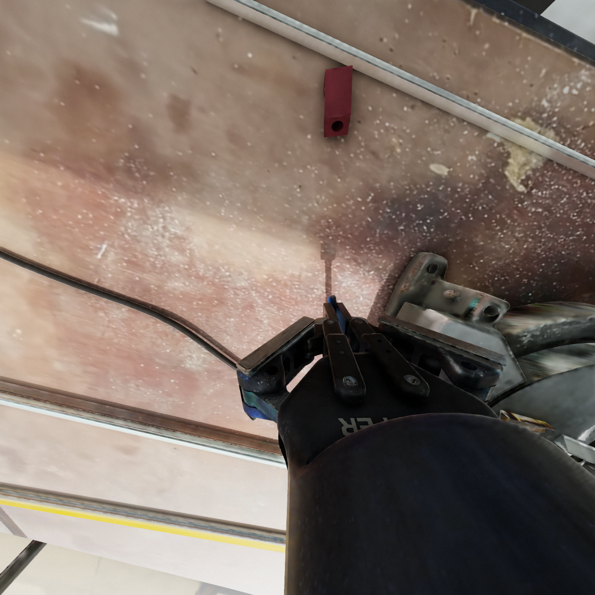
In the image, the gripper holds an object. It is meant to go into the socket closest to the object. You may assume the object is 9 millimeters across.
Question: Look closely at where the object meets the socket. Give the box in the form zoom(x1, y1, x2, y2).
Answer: zoom(160, 50, 450, 340)
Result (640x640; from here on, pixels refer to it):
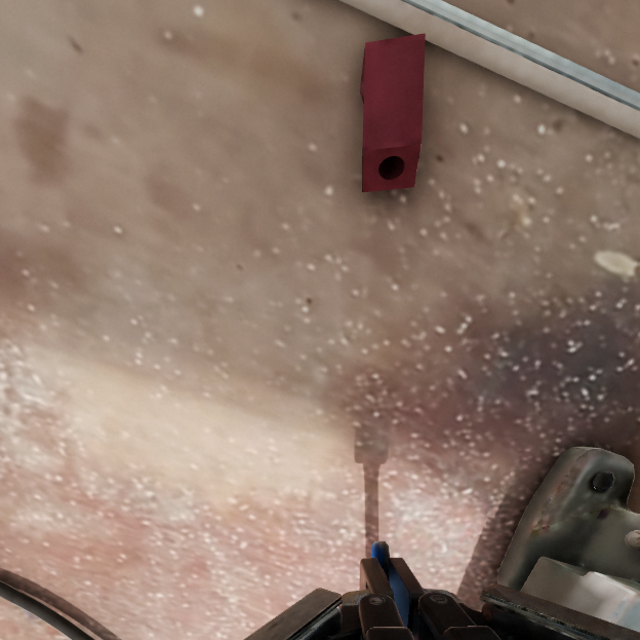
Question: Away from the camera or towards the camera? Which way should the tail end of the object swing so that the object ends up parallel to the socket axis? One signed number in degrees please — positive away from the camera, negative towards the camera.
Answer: 6
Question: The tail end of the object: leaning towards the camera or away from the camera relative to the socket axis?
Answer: Towards
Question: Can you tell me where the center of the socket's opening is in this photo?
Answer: [391, 168]
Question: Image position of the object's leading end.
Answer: [379, 541]
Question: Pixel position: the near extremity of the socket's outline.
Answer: [391, 156]
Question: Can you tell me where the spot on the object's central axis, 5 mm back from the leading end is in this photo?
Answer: [380, 552]
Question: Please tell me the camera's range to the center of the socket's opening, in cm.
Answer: 22.9 cm
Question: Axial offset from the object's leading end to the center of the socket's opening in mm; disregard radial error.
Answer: 156.1 mm
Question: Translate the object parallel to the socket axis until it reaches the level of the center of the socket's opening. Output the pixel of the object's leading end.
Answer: [391, 168]
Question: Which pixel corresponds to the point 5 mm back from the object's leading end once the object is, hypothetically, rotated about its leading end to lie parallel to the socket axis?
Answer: [379, 552]
